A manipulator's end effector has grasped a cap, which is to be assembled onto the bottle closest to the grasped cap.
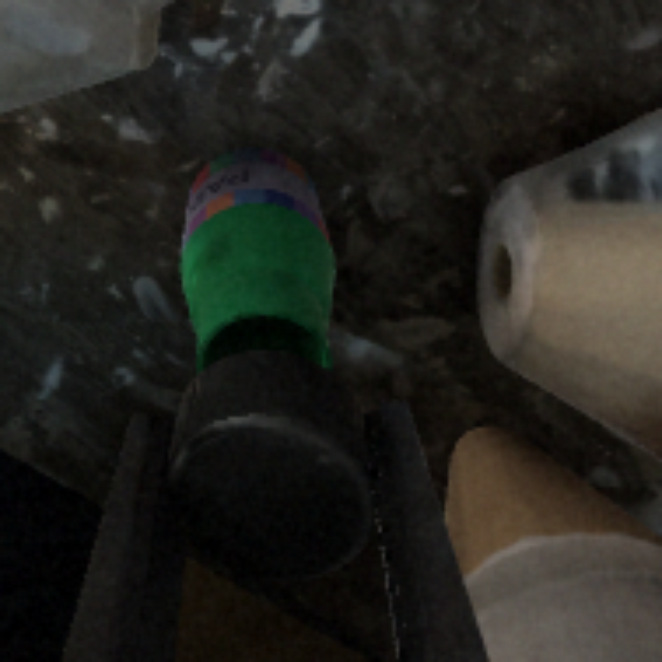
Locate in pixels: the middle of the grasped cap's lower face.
(271, 429)

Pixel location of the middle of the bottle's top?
(264, 368)

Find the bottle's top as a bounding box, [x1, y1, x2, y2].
[196, 310, 333, 423]

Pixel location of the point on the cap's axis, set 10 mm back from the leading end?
(269, 471)

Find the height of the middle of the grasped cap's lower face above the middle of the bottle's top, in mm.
14.8

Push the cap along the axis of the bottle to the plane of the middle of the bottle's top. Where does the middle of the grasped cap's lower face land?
(267, 377)

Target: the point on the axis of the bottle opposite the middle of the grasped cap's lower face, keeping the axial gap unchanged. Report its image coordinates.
(267, 420)

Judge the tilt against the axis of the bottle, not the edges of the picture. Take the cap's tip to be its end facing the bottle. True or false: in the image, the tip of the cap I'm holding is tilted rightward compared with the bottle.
True

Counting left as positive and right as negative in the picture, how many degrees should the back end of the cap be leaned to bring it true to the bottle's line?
-5°
